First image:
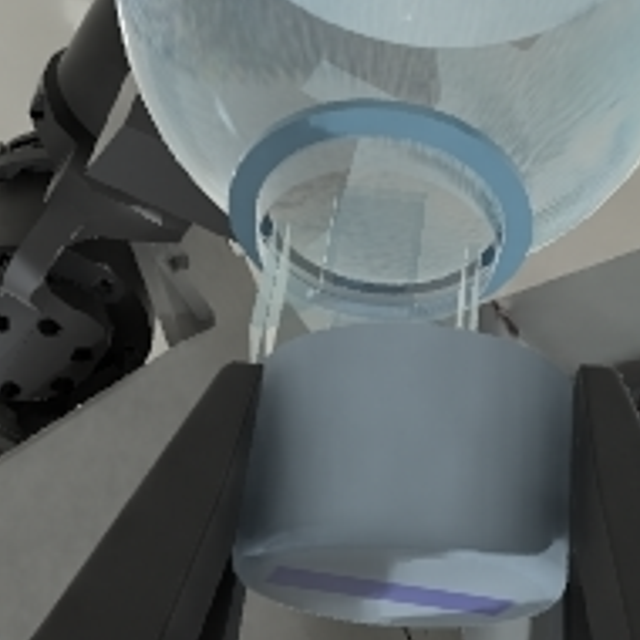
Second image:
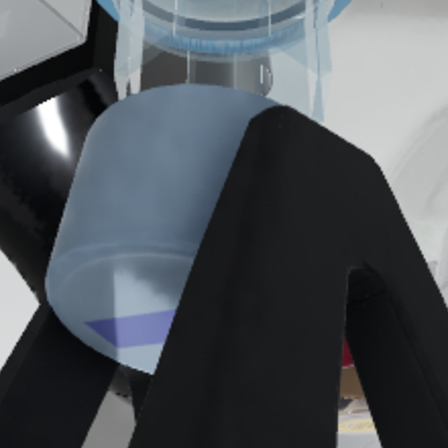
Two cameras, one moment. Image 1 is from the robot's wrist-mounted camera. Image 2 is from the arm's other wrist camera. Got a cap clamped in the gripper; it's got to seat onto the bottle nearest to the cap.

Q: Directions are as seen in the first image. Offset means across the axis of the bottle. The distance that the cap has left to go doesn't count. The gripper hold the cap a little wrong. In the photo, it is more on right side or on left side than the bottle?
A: Right side
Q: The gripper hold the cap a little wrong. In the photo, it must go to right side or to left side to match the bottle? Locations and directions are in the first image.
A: Left side
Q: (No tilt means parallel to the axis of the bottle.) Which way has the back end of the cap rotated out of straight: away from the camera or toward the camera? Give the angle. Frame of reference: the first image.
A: Away from the camera, 12°
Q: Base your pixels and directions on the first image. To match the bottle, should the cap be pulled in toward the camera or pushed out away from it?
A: Pushed out
